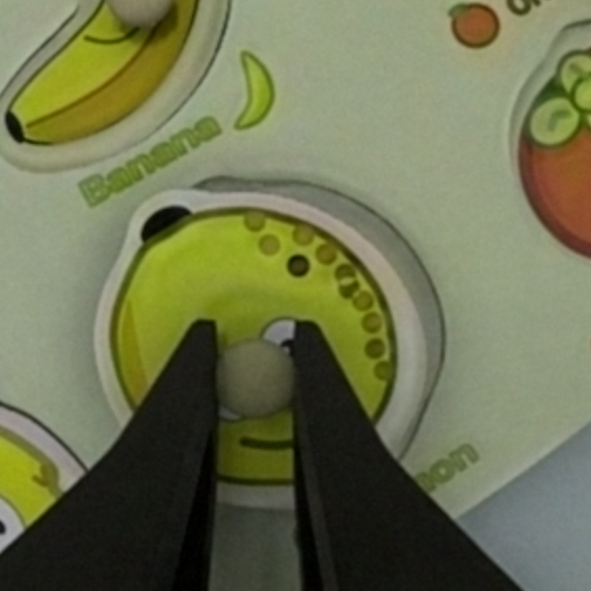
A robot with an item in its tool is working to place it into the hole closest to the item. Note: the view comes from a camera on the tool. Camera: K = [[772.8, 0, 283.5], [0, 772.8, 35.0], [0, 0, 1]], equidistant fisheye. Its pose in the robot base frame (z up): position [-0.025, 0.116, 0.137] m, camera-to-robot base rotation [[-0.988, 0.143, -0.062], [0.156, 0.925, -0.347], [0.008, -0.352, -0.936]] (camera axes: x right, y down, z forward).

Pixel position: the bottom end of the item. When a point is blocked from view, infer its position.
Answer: (258, 354)
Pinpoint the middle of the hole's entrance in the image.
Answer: (290, 333)
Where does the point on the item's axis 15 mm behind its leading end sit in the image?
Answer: (256, 382)
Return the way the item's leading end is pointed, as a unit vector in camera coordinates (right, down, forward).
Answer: [-0.01, 0.14, 0.99]
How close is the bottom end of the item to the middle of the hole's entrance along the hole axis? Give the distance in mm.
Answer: Hard to tell when looking along the axis: roughly 3 to 17 mm. A side view would settle it.
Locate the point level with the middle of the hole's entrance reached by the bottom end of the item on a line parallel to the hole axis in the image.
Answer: (259, 351)
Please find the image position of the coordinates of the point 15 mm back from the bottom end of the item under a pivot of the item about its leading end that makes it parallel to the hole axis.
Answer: (255, 360)
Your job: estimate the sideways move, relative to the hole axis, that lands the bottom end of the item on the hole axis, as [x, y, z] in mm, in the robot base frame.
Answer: [-5.4, -2.4, 0.0]
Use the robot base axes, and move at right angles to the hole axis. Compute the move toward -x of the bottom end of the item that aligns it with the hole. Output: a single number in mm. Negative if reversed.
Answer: 5.4
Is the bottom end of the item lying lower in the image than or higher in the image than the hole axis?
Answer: lower
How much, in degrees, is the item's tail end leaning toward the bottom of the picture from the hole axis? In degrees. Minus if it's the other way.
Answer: 12
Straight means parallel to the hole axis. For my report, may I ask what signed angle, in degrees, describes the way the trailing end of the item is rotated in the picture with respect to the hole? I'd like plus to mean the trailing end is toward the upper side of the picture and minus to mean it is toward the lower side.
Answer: -12°
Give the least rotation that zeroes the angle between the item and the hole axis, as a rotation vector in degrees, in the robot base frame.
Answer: [12, -2, 0]
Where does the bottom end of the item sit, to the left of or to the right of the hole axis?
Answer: left
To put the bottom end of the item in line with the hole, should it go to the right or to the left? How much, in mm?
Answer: right, 5.0 mm
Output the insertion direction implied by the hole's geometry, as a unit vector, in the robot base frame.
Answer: [0.00, 0.00, -1.00]
